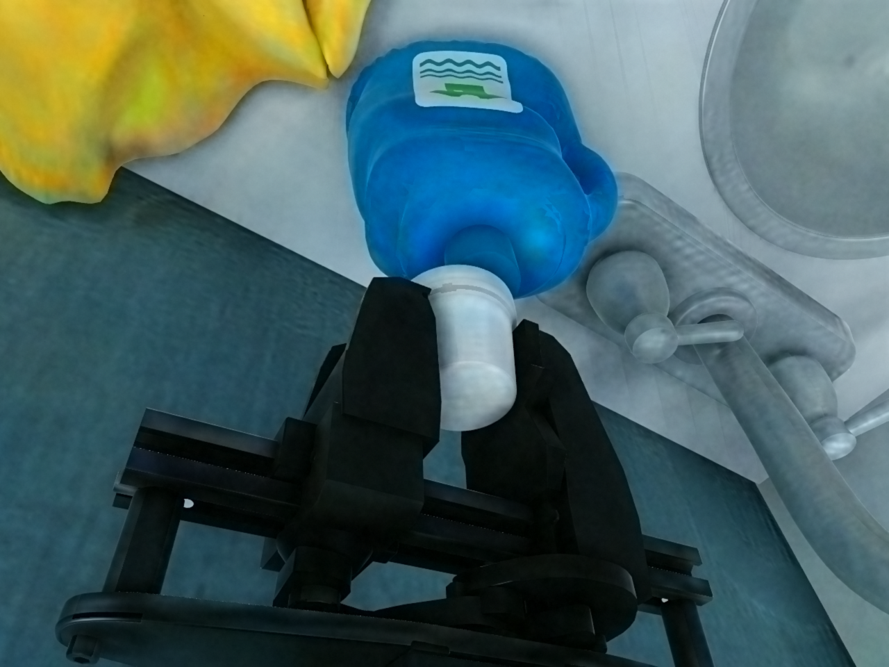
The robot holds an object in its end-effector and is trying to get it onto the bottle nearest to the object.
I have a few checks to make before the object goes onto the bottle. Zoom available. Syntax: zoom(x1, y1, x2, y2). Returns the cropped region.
zoom(340, 170, 610, 440)
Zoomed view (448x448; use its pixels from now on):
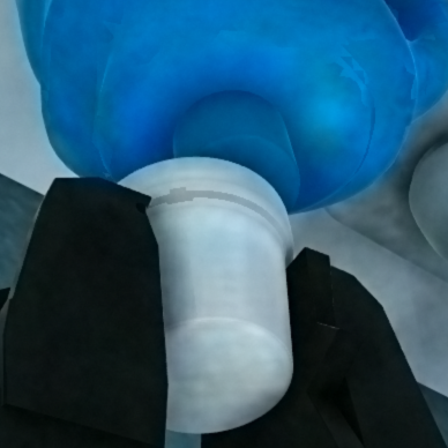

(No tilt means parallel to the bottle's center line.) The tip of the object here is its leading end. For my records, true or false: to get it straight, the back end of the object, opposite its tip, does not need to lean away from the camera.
True

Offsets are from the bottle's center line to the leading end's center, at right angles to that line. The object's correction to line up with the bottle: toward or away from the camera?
Toward

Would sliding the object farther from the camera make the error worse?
Yes

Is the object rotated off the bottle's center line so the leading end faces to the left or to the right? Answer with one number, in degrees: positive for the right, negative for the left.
0

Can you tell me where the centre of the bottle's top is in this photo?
[240, 190]

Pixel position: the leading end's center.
[188, 234]

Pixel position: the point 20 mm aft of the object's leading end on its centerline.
[203, 354]

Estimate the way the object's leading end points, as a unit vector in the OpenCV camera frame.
[-0.08, -0.69, 0.72]

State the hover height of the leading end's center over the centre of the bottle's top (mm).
4.8 mm

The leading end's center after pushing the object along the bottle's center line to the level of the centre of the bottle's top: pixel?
[185, 213]

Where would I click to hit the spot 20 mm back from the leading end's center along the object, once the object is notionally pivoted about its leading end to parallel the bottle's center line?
[199, 338]
